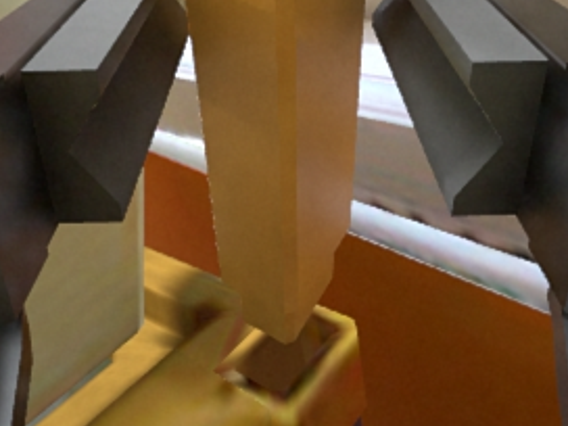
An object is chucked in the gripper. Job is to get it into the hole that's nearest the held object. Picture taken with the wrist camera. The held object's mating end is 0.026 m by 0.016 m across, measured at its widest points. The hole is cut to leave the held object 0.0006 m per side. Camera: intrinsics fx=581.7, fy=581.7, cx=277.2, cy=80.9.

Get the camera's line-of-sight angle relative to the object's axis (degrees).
35°
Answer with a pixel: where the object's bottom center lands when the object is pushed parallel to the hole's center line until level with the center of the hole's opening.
(294, 330)
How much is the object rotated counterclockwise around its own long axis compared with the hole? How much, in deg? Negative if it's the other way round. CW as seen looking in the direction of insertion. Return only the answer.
7
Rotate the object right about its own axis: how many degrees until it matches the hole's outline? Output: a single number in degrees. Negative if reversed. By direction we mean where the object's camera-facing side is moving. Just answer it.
-7
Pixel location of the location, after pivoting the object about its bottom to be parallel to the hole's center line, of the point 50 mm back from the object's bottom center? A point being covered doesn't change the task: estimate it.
(259, 128)
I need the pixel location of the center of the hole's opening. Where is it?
(285, 346)
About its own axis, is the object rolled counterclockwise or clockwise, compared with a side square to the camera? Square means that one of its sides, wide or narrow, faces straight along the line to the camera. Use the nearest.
clockwise
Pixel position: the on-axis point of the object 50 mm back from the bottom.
(285, 159)
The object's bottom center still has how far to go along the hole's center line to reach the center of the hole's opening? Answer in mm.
12.2 mm
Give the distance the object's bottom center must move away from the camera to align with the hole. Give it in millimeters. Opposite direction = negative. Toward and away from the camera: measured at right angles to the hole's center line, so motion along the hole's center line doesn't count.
-5.4
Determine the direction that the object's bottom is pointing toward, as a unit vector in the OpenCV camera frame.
[0.03, 0.82, 0.57]
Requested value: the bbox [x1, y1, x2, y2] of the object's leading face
[238, 250, 335, 347]
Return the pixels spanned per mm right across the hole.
3.7
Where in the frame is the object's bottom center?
(288, 294)
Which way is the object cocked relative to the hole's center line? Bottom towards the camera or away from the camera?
away
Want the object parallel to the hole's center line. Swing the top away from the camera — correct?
yes
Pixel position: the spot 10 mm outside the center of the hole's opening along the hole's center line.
(280, 316)
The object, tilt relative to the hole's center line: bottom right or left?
left
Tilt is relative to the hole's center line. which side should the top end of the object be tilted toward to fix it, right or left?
left
